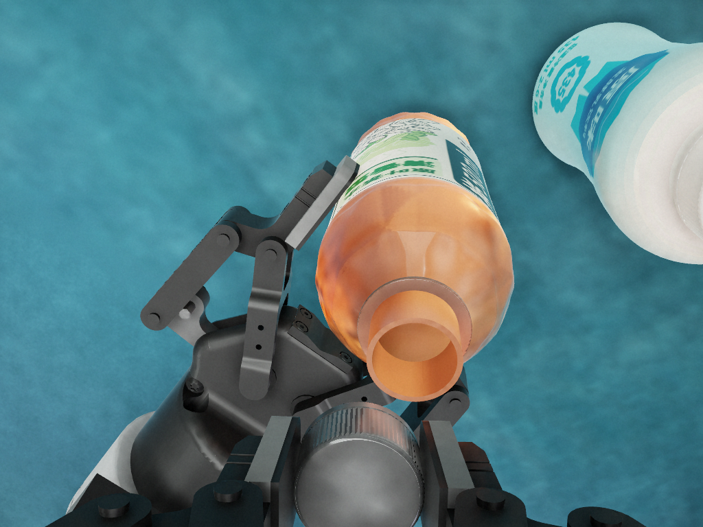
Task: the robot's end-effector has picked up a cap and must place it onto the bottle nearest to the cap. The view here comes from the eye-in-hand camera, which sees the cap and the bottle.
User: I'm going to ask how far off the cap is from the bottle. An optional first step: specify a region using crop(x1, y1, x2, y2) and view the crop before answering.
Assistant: crop(200, 247, 480, 527)
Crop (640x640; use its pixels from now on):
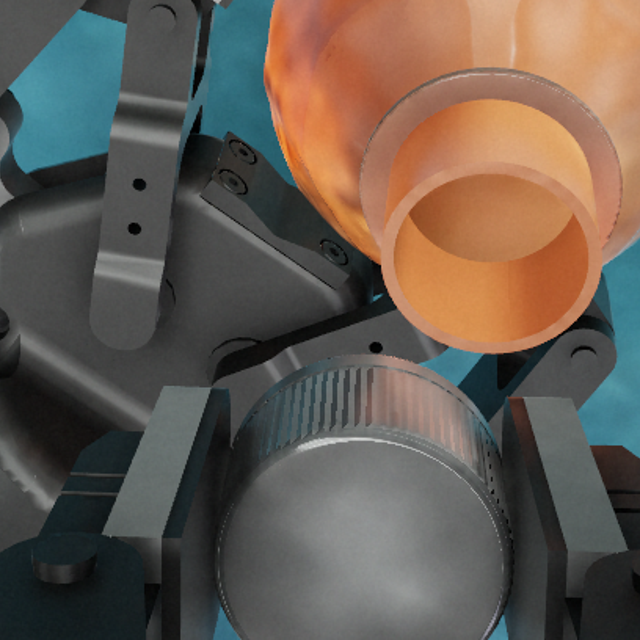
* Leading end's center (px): (364, 482)
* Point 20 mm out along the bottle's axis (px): (492, 362)
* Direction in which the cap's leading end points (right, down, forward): [0.02, -0.21, 0.98]
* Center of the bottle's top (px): (490, 260)
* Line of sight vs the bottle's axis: 30.7°
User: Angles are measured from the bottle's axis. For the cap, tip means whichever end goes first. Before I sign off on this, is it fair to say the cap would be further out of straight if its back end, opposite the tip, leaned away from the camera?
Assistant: No
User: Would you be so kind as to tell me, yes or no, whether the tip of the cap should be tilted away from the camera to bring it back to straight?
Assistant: No
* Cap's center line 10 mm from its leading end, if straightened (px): (358, 546)
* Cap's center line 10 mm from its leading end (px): (363, 531)
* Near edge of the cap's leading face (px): (368, 353)
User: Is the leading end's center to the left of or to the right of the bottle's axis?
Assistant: Left
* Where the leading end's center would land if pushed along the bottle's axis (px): (374, 389)
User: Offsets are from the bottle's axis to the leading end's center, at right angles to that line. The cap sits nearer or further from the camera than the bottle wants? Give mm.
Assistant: Further, 18.4 mm.
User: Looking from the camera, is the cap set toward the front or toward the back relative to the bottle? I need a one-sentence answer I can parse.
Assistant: It is set toward the back.
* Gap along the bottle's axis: 17.0 mm
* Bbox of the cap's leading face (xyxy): [226, 353, 503, 606]
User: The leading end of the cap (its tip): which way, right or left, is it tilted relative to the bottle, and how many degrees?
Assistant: Left, 3.0°
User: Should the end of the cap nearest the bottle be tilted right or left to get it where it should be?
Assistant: right
